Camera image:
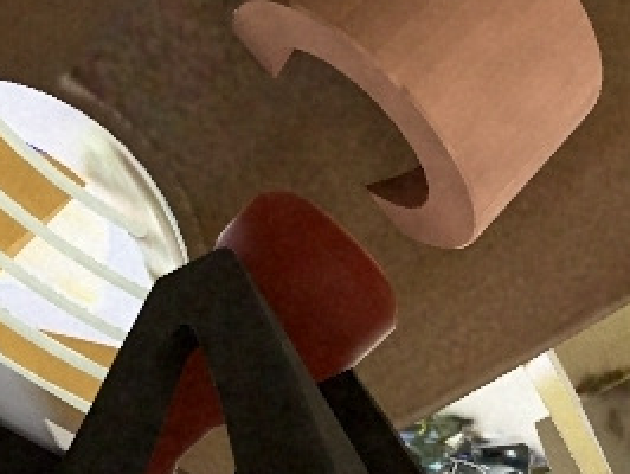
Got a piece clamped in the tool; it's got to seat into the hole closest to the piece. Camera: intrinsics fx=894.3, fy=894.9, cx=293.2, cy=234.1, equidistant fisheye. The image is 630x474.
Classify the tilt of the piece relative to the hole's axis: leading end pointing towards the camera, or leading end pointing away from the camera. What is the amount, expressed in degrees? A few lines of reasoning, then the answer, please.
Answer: If it were straight, the piece would be seen about 75° from end-on
It's seen about 84° from end-on
Its rear end leans 84 - 75 = 9° away from the camera, so its leading end points towards the camera
Final answer: Towards, 9 degrees
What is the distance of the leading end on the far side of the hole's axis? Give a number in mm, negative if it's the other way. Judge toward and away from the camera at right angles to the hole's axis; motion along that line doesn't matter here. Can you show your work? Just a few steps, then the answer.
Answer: Leading end at (347, 239), hole at (347, 130)
Gap along the axis ≈ 11.4 mm
Pushed straight in, it lands at (392, 192)
Its miss has a component of 12.0 px away from the camera
Scale that way ≈ 1.99 px/mm
Offset = 12.0 / 1.99 = 6.0 mm
Final answer: 6.0
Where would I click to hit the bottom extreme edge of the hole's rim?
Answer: (422, 206)
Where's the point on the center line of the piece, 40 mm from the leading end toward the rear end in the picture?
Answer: (177, 410)
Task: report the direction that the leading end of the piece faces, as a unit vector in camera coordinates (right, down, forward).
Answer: [0.70, -0.71, 0.06]
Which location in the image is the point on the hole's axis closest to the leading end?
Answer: (299, 177)
